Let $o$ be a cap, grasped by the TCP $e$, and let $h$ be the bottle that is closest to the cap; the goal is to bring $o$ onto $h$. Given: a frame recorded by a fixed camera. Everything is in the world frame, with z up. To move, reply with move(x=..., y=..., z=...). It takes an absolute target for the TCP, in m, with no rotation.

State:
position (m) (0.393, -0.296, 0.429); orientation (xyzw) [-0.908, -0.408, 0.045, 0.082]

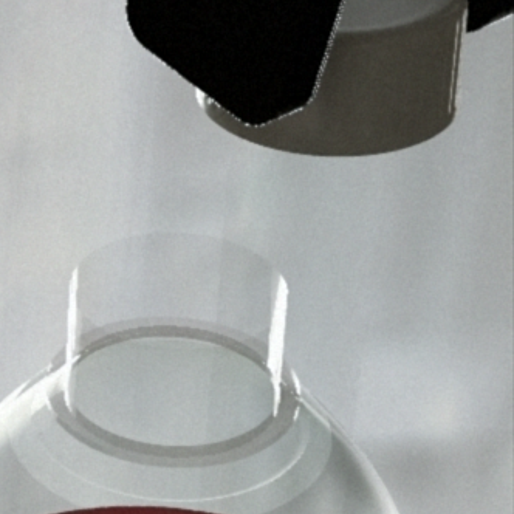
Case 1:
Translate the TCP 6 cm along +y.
move(x=0.393, y=-0.236, z=0.429)
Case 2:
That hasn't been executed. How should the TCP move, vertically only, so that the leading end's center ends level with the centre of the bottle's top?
move(x=0.393, y=-0.296, z=0.392)
